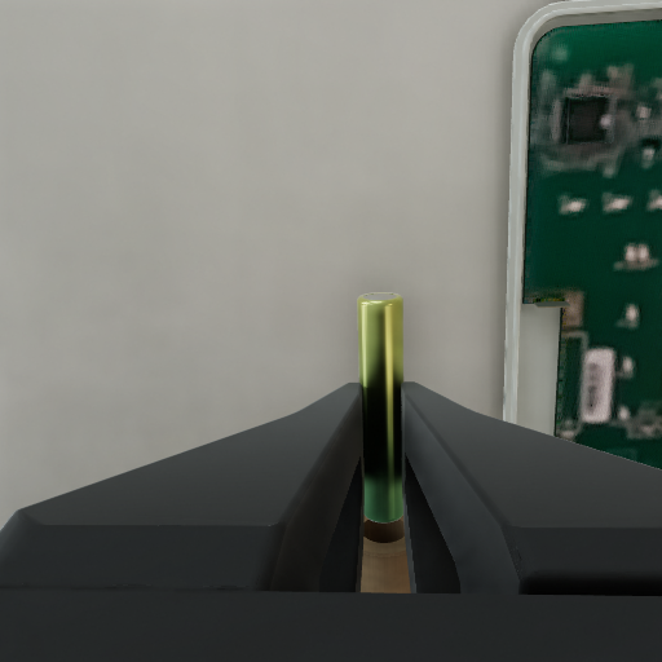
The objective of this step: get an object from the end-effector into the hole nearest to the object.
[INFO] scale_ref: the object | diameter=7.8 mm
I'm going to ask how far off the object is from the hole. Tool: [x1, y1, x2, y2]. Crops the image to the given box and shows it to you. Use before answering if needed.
[250, 340, 560, 650]
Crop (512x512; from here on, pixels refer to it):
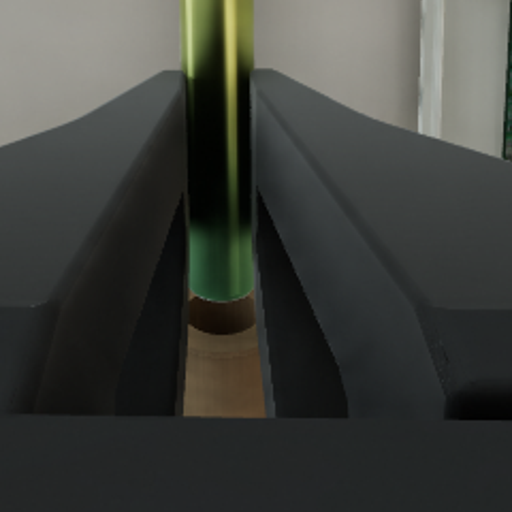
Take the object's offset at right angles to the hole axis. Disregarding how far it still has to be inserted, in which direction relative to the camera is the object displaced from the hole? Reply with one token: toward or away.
toward
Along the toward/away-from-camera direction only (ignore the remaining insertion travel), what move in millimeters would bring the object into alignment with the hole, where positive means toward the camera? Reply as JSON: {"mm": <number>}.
{"mm": -5.2}
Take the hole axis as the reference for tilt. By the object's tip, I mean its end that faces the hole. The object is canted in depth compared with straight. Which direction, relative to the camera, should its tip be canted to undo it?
Away from the camera
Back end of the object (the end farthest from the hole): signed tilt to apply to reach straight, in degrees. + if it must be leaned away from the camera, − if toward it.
-1.8°
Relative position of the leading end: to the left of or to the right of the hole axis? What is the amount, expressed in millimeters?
0.0 mm
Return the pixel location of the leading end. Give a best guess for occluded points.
(221, 291)
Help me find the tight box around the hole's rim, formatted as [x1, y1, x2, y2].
[184, 290, 260, 334]
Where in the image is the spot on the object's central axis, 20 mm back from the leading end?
(218, 124)
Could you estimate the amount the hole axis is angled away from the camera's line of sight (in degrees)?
55.7°
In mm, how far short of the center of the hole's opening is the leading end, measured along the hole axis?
6.2 mm
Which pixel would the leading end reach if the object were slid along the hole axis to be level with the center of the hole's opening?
(223, 338)
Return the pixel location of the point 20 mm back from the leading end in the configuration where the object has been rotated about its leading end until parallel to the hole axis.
(215, 126)
